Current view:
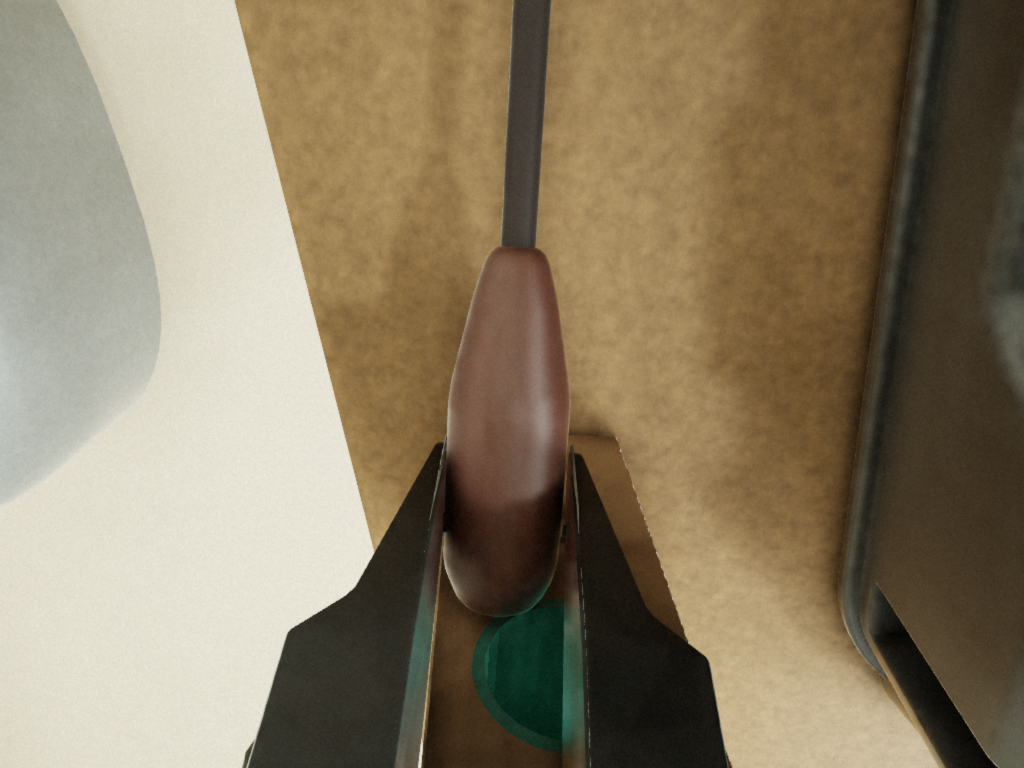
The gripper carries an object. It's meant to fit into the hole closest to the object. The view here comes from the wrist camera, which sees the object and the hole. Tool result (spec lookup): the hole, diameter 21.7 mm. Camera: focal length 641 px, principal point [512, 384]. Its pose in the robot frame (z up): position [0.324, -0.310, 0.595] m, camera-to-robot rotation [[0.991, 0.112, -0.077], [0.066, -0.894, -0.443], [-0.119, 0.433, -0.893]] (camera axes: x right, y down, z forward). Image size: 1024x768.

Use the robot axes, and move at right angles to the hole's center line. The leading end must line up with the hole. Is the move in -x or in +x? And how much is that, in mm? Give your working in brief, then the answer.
Move right ≈ 10.4 mm, along [1.00, 0.00, -0.01]
Move away from the camera ≈ -9.0 mm, along [-0.01, 0.00, -1.00]
x: 10.4 × 1.0 + -9.0 × -0.01 = 10.5 mm
Answer: 10.5 mm +x
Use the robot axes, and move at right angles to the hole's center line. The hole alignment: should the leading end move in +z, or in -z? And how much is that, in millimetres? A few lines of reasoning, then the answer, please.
Move right ≈ 10.4 mm, along [1.00, 0.00, -0.01]
Move away from the camera ≈ -9.0 mm, along [-0.01, 0.00, -1.00]
z: 10.4 × -0.01 + -9.0 × -1.0 = 8.9 mm
Answer: 8.9 mm +z
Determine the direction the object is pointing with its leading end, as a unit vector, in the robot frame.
[0.03, -0.98, 0.20]
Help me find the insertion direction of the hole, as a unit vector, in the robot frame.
[0.00, -1.00, 0.00]
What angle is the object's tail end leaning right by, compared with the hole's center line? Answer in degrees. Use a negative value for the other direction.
-2
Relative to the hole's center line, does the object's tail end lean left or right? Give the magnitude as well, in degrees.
2° left
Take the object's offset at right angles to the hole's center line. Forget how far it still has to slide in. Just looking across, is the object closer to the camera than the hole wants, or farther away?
farther away
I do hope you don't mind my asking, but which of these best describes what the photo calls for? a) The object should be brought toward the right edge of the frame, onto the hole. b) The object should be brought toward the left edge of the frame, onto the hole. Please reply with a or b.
a
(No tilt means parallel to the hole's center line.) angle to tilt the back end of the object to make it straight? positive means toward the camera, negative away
+12°
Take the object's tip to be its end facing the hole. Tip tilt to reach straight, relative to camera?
12° away from the camera.
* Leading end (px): [498, 597]
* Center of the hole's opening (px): [563, 666]
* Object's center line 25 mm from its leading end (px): [507, 441]
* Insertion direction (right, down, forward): [-0.07, 0.89, 0.44]
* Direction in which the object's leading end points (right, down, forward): [-0.06, 0.97, 0.25]
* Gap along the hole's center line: 2.2 mm
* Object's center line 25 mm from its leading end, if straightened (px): [508, 457]
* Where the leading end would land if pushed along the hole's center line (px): [497, 608]
